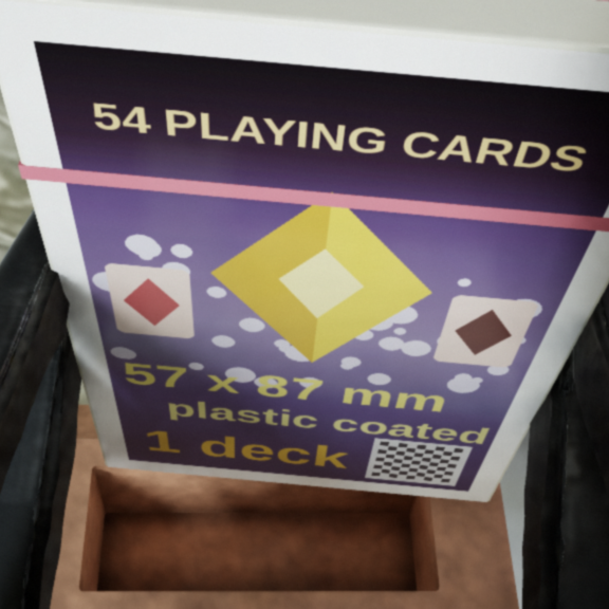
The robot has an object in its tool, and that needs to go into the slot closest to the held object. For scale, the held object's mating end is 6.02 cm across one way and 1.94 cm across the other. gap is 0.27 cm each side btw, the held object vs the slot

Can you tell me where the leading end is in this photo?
[301, 430]
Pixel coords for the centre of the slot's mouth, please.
[260, 526]
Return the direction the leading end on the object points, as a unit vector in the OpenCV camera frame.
[-0.04, 0.55, 0.83]
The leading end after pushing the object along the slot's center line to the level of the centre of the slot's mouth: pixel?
[290, 515]
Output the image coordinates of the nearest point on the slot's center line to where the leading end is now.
[266, 442]
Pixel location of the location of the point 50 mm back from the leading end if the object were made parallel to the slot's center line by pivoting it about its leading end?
[325, 233]
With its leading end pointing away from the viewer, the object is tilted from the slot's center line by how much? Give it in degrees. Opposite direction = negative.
1
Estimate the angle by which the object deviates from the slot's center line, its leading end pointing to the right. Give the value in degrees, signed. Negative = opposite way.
0
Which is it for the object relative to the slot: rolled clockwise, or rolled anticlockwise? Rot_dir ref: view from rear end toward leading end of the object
Clockwise
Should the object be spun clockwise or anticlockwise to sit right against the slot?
anticlockwise
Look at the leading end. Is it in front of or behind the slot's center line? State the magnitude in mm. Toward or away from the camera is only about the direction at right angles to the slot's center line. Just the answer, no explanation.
Behind, 2.8 mm
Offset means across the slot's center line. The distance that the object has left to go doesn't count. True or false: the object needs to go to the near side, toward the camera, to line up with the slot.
True
